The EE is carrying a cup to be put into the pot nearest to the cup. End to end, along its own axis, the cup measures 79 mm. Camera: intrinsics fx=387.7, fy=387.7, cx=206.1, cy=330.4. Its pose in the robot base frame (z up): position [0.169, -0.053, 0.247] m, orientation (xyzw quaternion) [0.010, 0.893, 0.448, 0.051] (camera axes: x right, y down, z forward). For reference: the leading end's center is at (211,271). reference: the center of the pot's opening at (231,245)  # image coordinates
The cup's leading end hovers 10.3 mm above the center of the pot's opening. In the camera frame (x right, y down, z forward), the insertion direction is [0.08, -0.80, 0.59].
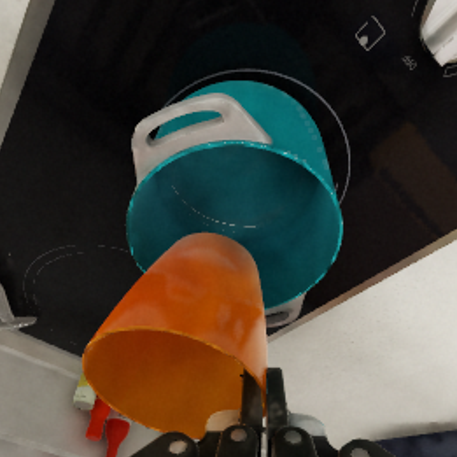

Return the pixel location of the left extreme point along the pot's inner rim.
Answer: (129,237)
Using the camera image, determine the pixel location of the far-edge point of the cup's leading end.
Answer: (209,304)
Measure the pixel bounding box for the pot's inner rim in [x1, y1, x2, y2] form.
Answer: [128, 146, 338, 311]
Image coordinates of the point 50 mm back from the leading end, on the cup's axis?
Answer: (188,340)
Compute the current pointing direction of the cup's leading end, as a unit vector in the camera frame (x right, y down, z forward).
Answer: [0.22, -0.73, 0.65]
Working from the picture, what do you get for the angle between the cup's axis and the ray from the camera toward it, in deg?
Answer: 41.1 degrees
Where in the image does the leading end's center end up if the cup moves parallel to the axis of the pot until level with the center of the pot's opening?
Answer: (213,258)
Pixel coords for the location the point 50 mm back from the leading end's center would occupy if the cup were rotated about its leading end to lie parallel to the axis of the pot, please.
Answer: (204,347)
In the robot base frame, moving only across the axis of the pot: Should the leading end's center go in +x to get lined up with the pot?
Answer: no
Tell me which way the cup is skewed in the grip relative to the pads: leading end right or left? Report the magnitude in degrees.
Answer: right, 7.9 degrees
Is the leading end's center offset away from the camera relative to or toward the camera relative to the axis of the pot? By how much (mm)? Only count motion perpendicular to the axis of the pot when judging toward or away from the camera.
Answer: away, 10 mm
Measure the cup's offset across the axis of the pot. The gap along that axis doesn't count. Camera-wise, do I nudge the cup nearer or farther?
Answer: nearer
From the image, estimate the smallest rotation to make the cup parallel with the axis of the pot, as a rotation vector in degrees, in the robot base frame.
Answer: [-5, -8, 0]
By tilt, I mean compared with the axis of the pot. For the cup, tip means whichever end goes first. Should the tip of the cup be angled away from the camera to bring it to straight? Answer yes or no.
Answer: no
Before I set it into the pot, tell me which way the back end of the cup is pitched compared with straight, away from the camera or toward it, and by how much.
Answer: Toward the camera by 4.7°
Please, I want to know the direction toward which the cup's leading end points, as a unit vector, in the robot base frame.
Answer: [-0.13, 0.09, -0.99]
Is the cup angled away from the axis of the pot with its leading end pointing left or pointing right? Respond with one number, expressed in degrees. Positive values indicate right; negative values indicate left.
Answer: 8.2
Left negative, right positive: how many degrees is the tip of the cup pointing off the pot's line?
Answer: 8.2°
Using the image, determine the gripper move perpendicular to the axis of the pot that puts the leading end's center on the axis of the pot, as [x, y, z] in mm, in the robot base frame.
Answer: [-10.3, -9.3, 0.0]
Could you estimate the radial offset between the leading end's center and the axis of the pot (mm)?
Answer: 14 mm
